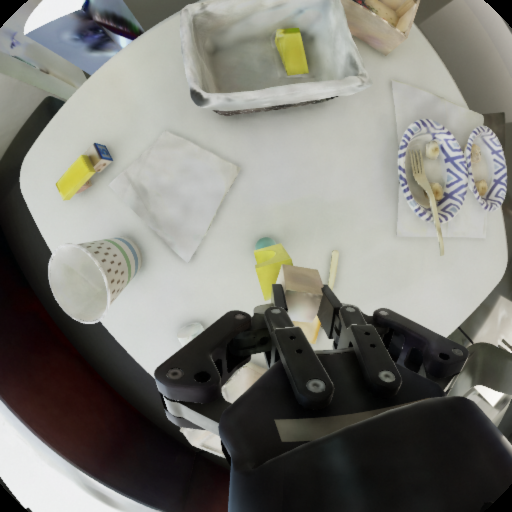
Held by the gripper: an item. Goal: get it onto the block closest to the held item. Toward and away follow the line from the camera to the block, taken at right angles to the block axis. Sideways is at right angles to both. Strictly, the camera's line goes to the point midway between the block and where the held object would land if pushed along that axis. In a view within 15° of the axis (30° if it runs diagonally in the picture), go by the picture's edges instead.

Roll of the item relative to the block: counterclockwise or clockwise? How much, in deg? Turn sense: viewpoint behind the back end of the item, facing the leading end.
clockwise, 27°

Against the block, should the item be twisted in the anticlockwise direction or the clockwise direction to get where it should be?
anticlockwise

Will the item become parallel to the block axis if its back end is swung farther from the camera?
no

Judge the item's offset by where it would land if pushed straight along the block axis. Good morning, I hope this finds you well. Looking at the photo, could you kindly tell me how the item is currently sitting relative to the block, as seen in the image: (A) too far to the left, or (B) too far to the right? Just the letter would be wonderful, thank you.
B

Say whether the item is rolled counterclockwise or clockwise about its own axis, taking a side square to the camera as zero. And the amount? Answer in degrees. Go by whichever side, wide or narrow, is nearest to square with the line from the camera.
clockwise, 26°

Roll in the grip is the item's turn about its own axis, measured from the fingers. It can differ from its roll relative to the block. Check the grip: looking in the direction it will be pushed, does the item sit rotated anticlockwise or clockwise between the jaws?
It sits rotated clockwise between the jaws.

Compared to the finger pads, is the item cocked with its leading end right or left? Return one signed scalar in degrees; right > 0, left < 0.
-1

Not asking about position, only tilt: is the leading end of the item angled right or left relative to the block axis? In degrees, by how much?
right, 9°

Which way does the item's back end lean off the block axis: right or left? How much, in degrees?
left, 9°
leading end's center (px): (294, 281)
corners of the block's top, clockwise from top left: (255, 268), (291, 258), (299, 291), (264, 301)
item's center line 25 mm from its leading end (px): (299, 304)
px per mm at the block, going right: 1.3
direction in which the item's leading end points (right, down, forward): [-0.01, -0.55, 0.83]
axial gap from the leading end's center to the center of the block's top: 8 mm
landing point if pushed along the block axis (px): (293, 277)
